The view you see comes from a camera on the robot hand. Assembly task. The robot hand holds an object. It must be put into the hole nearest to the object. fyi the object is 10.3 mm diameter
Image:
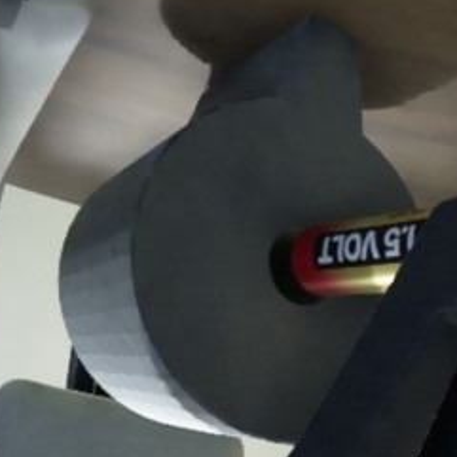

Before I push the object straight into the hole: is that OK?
No. Swing the object's tail end 6 degrees toward the top of the picture and 6 degrees nearer to the camera, pivoting on its leading end. Shift the object 1.9 mm nearer to the camera. Then push it straight in.
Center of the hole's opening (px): (303, 266)
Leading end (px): (317, 260)
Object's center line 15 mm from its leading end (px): (391, 252)
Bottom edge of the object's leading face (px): (324, 294)
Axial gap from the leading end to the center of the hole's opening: 1.0 mm
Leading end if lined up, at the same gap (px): (307, 265)
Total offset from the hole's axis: 2.0 mm
